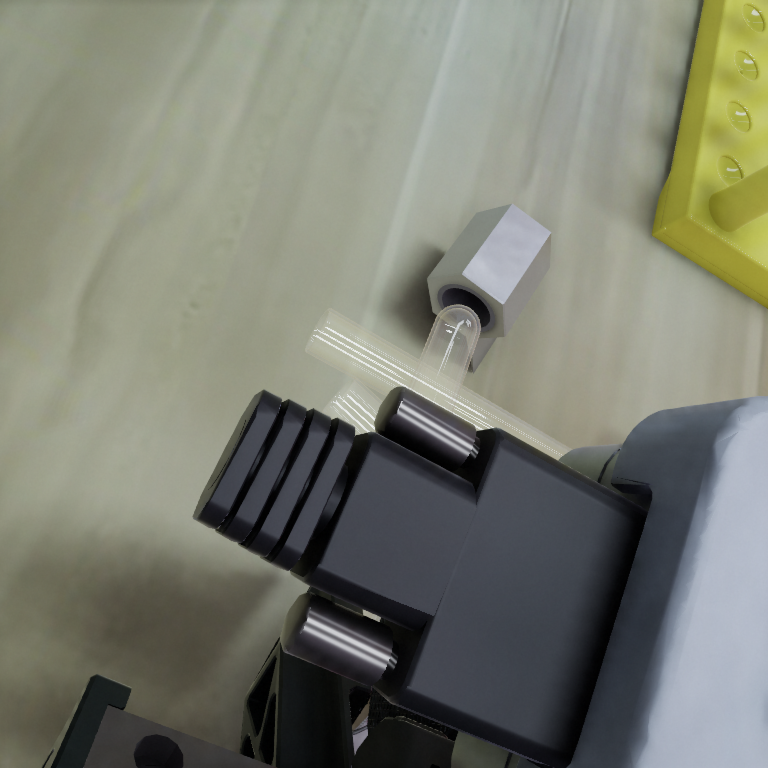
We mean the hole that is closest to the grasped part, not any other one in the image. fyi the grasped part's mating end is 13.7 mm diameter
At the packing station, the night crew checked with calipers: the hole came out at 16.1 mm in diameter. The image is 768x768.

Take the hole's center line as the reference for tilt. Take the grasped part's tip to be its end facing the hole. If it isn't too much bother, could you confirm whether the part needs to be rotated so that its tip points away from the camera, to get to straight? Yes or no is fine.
Yes

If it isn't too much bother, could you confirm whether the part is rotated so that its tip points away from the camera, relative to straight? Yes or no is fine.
No

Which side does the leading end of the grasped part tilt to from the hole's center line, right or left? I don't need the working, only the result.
Left
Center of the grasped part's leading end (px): [464, 308]
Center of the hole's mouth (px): [465, 308]
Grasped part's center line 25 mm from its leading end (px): [437, 381]
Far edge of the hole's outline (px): [457, 320]
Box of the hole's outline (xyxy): [441, 288, 490, 328]
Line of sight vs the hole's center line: 56°
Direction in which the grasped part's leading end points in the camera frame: [0.35, -0.86, 0.38]
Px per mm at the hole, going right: 3.4
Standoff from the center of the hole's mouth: 1.1 mm
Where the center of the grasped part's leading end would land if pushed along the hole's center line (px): [466, 306]
